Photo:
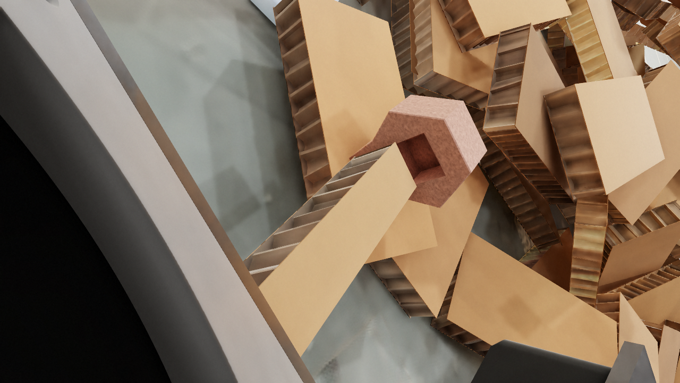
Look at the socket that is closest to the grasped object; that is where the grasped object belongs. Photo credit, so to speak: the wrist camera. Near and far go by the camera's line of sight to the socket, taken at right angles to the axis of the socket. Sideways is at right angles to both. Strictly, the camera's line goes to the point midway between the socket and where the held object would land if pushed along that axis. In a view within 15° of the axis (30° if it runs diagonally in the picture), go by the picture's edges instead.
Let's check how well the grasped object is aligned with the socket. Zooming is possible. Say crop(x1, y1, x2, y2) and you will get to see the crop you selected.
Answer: crop(210, 0, 490, 280)
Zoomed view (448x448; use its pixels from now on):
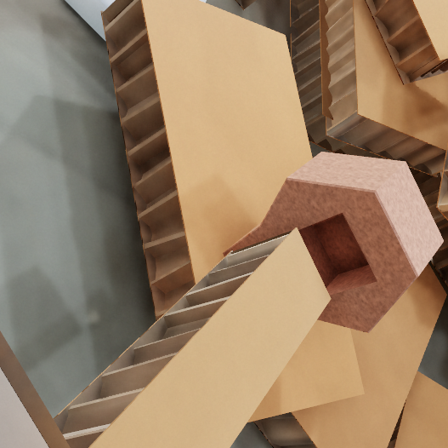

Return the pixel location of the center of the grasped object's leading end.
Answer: (280, 274)

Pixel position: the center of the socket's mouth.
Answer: (328, 258)

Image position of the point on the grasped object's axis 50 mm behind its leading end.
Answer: (209, 355)

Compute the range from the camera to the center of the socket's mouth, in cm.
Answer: 22.9 cm

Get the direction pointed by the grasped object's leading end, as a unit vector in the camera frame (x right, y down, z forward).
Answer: [0.46, -0.47, 0.75]

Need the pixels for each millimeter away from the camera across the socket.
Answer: 2.3

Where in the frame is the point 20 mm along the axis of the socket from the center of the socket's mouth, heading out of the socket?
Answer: (302, 284)

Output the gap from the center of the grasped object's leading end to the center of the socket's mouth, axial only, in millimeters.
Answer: 24 mm

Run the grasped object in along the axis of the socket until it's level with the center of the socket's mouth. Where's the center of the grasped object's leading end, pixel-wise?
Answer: (312, 243)

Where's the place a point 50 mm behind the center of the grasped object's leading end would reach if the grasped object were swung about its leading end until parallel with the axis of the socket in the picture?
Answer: (193, 357)

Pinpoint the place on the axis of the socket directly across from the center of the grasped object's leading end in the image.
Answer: (296, 290)

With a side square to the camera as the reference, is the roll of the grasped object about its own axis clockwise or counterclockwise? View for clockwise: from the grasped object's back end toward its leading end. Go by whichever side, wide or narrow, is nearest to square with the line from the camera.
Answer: clockwise

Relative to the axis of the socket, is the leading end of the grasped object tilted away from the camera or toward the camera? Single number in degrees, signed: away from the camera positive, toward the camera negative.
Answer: +5.6

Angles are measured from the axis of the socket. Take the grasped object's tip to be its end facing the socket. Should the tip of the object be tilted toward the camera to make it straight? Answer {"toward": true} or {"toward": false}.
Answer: {"toward": true}

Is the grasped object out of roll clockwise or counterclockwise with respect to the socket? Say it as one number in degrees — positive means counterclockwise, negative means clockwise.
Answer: -3.2

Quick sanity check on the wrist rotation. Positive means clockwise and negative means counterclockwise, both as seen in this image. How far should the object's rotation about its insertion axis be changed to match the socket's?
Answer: -3.2°
